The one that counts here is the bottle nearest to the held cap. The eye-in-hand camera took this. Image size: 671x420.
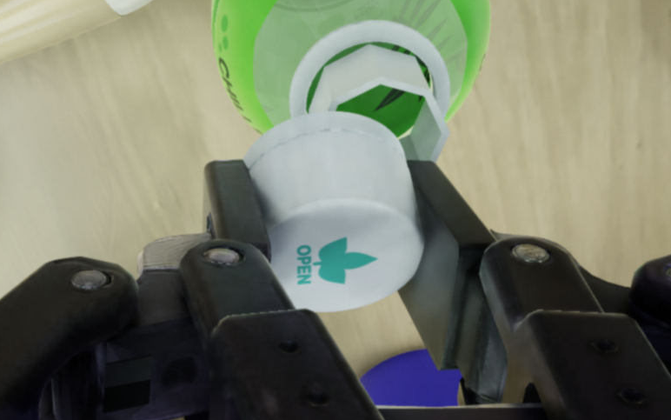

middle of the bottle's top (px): (381, 139)
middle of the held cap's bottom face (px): (321, 172)
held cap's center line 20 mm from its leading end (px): (334, 259)
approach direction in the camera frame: [0.07, -0.53, 0.84]
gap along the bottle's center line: 9.2 mm
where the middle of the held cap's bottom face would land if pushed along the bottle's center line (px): (317, 150)
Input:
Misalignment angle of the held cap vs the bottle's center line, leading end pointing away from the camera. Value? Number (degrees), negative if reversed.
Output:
-19
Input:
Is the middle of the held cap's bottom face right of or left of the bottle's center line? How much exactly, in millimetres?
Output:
left, 11.8 mm
